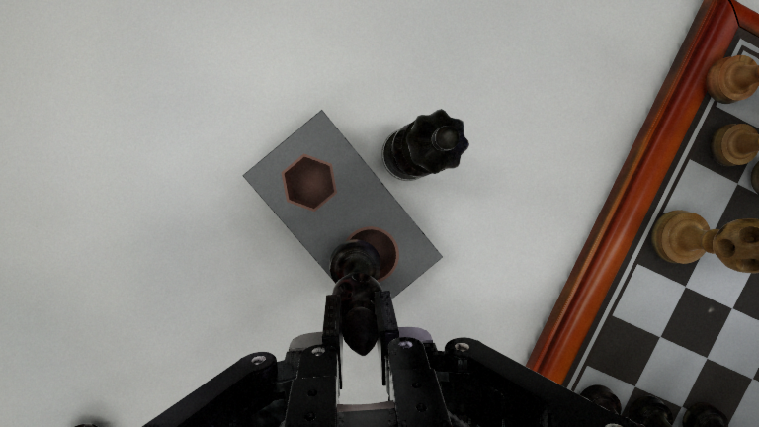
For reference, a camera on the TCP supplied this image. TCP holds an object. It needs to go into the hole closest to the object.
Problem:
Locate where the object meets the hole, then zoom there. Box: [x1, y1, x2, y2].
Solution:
[200, 150, 410, 360]
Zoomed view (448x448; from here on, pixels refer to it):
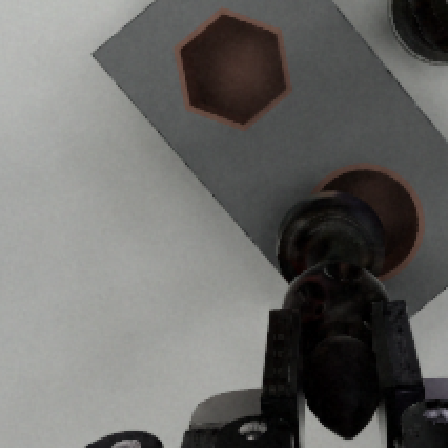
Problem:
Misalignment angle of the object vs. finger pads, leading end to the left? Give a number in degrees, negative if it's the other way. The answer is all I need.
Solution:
0
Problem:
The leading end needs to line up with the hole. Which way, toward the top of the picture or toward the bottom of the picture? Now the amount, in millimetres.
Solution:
3.8 mm up
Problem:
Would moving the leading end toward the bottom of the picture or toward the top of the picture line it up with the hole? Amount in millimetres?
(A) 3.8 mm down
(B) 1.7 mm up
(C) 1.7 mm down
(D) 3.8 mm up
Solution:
D
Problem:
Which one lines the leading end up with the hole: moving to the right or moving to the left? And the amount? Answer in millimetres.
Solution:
9.2 mm right
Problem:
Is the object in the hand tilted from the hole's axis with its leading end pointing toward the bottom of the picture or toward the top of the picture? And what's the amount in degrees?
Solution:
11° up
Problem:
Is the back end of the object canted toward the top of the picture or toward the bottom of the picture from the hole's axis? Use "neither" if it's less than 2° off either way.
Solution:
down
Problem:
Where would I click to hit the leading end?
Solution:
[330, 241]
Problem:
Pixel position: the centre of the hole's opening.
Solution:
[363, 224]
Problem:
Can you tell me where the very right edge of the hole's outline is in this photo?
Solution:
[418, 223]
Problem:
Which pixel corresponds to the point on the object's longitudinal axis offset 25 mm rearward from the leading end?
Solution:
[332, 281]
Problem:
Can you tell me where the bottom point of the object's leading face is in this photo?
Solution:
[331, 291]
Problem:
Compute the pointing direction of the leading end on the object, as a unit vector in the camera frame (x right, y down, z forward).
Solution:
[-0.07, -0.27, 0.96]
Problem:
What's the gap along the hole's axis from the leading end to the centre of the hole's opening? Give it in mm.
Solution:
Unclear when looking along the axis: probably 0 to 17 mm. A side view would settle it.
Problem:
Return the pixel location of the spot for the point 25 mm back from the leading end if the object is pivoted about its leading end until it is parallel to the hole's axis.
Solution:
[331, 262]
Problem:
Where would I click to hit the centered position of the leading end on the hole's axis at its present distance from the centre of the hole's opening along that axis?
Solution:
[364, 227]
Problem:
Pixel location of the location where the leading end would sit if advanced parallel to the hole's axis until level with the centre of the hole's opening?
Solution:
[330, 238]
